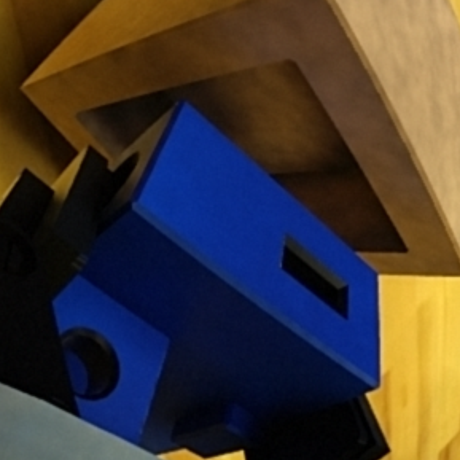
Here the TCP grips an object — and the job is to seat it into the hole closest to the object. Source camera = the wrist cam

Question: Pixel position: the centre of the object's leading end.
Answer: [176, 269]
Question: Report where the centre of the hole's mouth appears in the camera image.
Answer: [229, 180]
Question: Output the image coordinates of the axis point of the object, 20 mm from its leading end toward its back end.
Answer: [155, 332]
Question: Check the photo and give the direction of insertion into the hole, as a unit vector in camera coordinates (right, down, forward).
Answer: [0.43, -0.71, 0.55]
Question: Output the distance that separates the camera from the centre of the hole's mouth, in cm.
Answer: 14.7 cm
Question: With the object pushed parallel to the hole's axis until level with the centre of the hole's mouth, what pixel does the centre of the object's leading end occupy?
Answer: [227, 180]
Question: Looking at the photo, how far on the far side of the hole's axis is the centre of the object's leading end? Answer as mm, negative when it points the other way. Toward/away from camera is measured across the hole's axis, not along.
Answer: 0.8
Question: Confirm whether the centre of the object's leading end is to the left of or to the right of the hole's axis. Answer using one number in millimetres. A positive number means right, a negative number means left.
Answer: -0.5
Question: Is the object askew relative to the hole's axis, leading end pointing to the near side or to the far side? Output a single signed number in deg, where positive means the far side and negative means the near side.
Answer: 21.5
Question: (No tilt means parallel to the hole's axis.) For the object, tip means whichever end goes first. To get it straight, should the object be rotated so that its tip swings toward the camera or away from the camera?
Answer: Toward the camera
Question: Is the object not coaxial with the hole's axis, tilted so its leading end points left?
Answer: yes
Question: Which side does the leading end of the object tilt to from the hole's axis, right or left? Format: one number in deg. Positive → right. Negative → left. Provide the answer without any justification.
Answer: -8.4
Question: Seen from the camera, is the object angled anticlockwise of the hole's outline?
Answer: Yes
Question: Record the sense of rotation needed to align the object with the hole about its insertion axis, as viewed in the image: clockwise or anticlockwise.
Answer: clockwise
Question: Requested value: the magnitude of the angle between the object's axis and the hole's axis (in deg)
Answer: 23.0 degrees
